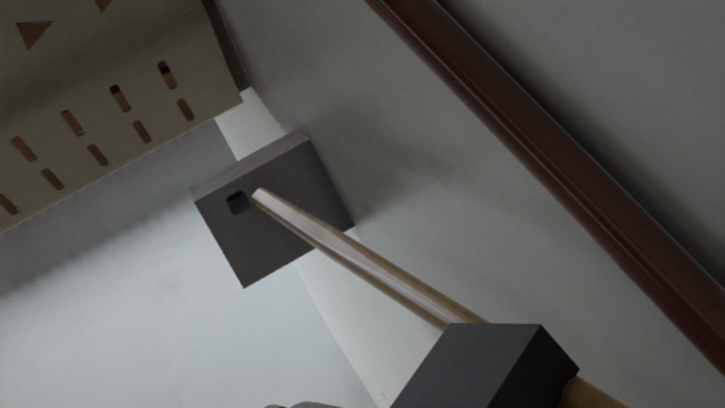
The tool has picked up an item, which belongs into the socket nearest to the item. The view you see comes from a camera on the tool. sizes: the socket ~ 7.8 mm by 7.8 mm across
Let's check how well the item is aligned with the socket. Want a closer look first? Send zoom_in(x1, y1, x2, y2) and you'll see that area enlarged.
zoom_in(210, 120, 320, 230)
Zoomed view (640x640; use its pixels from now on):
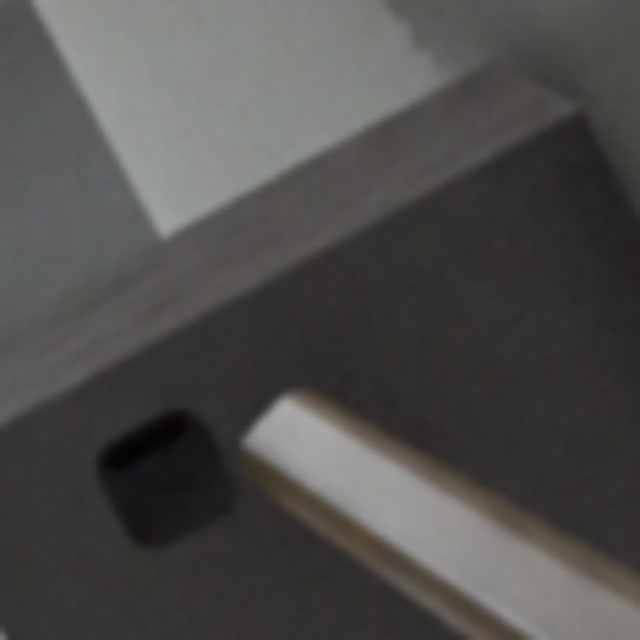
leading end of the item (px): (299, 450)
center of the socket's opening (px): (167, 479)
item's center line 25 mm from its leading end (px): (382, 502)
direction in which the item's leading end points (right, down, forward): [-0.29, -0.12, 0.95]
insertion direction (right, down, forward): [-0.24, -0.17, 0.95]

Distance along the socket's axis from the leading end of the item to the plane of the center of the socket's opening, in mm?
Unclear when looking along the axis: about 15 to 49 mm. A side view would help.
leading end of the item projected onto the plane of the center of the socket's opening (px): (248, 384)
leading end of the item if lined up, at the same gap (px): (211, 553)

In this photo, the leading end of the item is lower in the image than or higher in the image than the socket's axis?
higher

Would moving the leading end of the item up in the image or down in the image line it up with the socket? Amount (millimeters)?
6.0 mm down

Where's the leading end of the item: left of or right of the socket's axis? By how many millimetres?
5.3 mm right

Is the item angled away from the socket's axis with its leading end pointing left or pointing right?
left

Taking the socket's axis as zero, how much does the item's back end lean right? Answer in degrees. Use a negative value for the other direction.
3

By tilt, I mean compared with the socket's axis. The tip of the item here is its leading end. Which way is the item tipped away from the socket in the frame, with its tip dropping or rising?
dropping

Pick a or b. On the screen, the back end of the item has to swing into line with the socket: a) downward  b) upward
a

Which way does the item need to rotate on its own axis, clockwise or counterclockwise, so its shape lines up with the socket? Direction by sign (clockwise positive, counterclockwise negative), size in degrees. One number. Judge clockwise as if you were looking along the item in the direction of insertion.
16

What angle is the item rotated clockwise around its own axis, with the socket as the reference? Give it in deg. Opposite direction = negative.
-16
